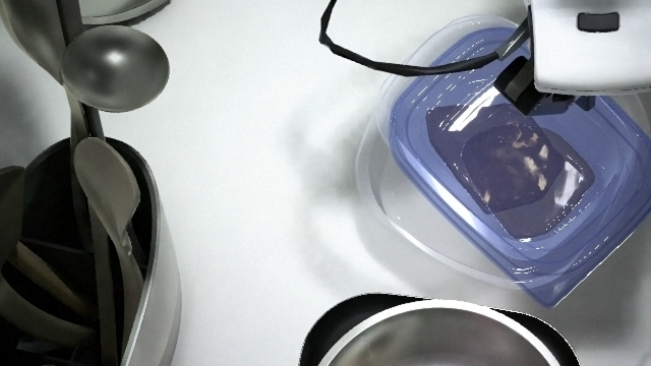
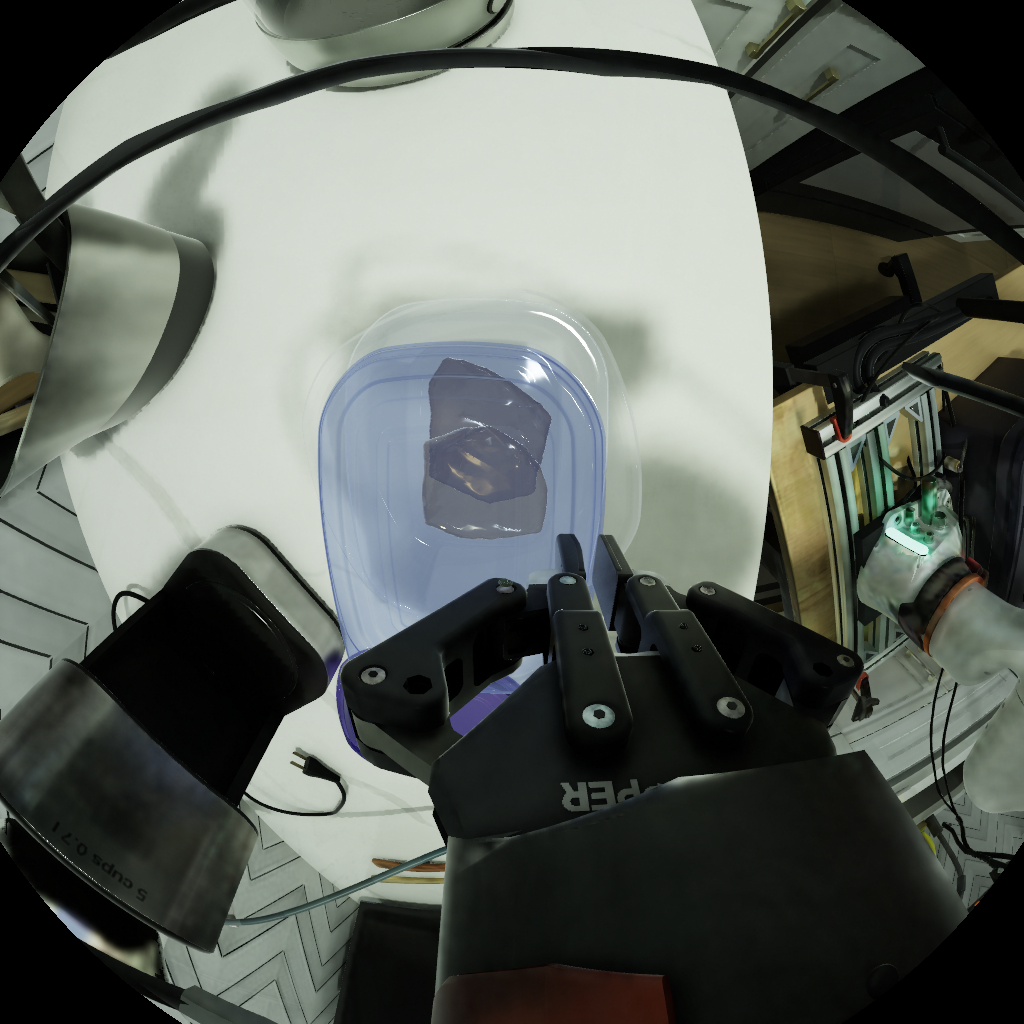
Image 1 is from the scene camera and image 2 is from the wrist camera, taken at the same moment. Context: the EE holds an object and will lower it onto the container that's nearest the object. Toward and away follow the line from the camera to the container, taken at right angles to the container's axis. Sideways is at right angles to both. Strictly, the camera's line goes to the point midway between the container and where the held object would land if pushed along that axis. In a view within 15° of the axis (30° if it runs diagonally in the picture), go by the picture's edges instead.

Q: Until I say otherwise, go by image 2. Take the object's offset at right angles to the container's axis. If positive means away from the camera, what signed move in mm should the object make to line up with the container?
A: -24.1 mm

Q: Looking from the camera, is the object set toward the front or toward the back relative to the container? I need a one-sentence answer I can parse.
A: It is set toward the back.

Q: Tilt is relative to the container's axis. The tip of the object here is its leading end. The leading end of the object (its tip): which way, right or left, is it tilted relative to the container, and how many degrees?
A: Right, 4°
